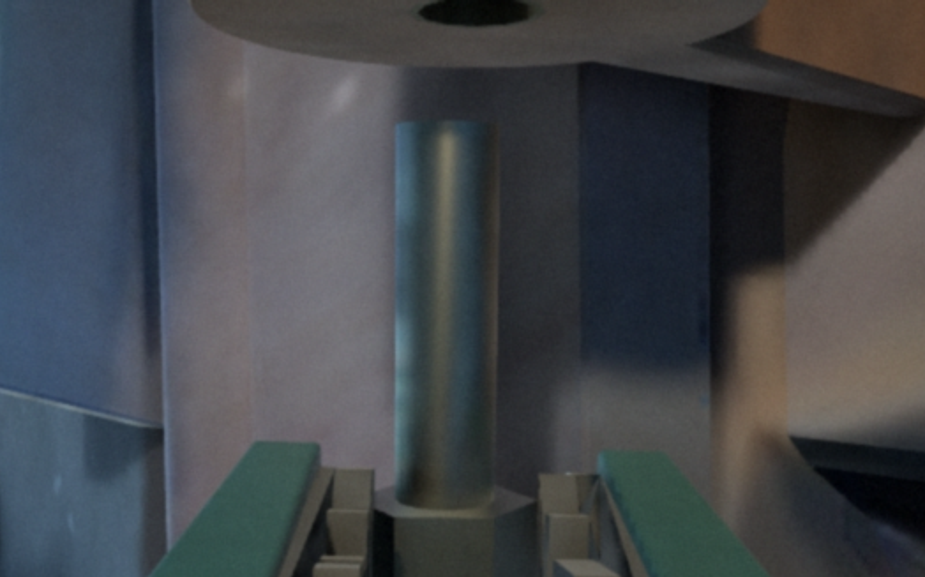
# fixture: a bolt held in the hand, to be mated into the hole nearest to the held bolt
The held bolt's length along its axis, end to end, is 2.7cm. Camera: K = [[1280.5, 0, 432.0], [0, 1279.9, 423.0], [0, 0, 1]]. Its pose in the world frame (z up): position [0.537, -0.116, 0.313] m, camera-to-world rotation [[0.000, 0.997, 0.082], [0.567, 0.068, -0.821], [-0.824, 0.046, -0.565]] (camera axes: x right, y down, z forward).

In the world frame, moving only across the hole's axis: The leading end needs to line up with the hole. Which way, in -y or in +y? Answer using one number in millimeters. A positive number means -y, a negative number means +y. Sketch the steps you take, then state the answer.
Move right ≈ 1.6 mm, along [0.00, 0.59, -0.81]
Move away from the camera ≈ -2.2 mm, along [0.00, -0.81, -0.59]
y: 1.6 × 0.59 + -2.2 × -0.81 = 2.7 mm
So: -2.7
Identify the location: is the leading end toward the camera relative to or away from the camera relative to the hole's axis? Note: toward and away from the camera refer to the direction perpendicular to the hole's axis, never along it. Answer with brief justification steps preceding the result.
Leading end at (448, 124), hole at (477, 12)
Gap along the axis ≈ 5.8 mm
Pushed straight in, it lands at (448, 22)
Its miss has a component of 9.4 px away from the camera
Scale that way ≈ 4.17 px/mm
Offset = 9.4 / 4.17 = 2.3 mm
So: Away
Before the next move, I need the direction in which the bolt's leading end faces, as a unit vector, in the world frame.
[-1.00, 0.07, 0.04]
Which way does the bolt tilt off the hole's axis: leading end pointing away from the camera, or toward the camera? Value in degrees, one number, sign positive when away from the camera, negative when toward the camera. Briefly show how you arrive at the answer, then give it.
If it were straight, the bolt would be seen about 82° from end-on
It's seen about 86° from end-on
Its back end leans 86 - 82 = 4° away from the camera, so its leading end points toward the camera
So: -4
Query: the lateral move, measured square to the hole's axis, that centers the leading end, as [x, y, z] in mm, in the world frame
[0.0, 2.8, 0.0]
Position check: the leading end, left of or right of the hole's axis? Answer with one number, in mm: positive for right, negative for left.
-1.6
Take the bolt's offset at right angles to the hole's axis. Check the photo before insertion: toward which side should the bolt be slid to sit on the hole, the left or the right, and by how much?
The right, 1.6 mm
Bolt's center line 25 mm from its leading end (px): (444, 547)
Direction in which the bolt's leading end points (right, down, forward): [0.01, -0.99, -0.16]
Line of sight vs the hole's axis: 77 degrees
